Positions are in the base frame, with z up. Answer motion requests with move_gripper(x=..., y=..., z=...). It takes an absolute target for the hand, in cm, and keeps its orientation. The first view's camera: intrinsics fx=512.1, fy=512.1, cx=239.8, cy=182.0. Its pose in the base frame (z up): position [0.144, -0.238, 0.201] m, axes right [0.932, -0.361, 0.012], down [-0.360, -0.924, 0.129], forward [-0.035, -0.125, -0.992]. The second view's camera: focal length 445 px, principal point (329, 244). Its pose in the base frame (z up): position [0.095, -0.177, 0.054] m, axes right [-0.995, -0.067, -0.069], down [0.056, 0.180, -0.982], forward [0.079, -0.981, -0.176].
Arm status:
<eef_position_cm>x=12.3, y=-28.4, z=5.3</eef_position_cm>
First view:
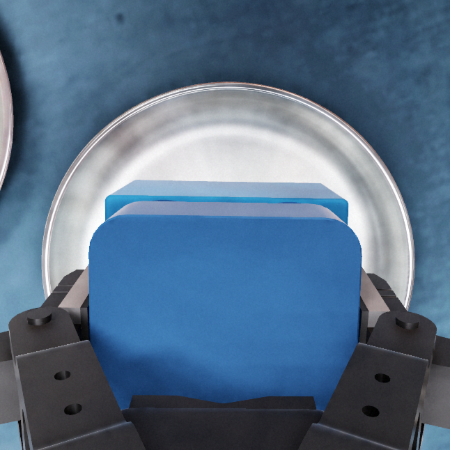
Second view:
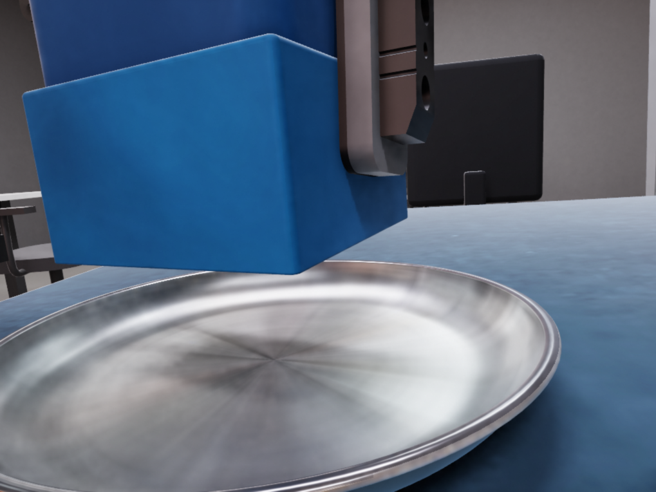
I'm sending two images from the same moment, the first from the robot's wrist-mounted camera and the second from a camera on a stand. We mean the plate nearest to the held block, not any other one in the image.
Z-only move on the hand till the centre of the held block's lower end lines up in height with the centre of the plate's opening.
move_gripper(x=12.3, y=-28.4, z=3.1)
